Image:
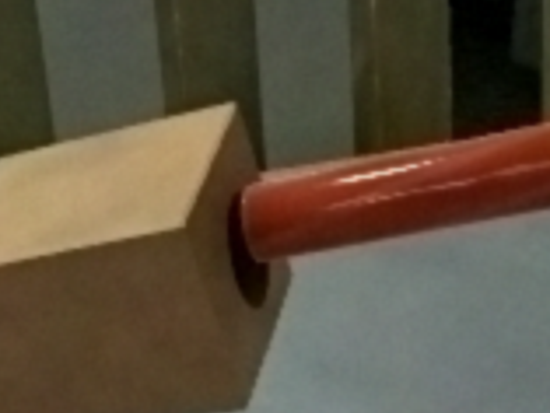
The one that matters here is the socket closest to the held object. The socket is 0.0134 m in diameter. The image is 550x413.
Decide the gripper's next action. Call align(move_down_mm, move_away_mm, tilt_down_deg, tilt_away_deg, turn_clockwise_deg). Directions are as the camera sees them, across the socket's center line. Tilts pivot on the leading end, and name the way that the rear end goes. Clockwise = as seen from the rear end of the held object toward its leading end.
align(2.7, 2.5, 0, -1, 0)
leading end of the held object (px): (252, 224)
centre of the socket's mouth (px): (248, 250)
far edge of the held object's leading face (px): (263, 222)
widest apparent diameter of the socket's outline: 119 px
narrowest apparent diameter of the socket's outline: 38 px
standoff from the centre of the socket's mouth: 1.8 mm
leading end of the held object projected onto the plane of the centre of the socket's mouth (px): (237, 227)
